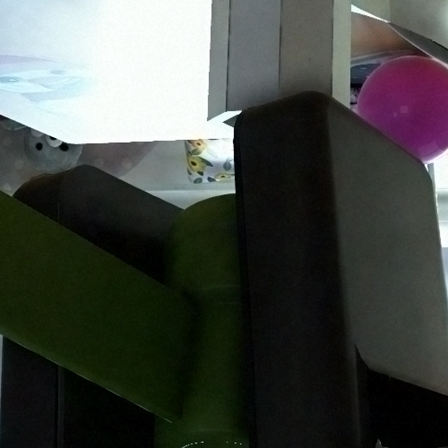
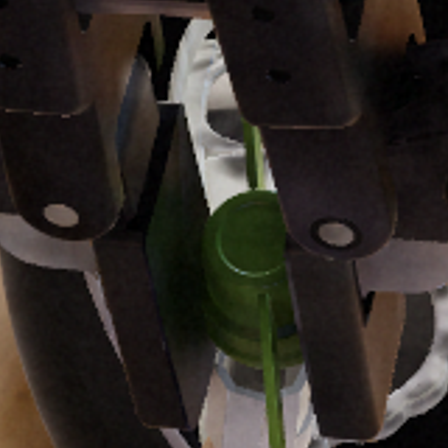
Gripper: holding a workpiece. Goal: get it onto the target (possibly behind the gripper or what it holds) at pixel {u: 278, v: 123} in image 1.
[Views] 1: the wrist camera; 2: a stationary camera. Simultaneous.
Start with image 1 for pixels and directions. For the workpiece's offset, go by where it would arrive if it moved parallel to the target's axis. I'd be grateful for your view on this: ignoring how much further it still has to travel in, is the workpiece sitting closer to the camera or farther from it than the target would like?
farther

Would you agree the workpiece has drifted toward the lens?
No

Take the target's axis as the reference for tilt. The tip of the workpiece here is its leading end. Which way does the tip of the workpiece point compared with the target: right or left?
Right

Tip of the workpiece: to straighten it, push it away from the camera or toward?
Toward
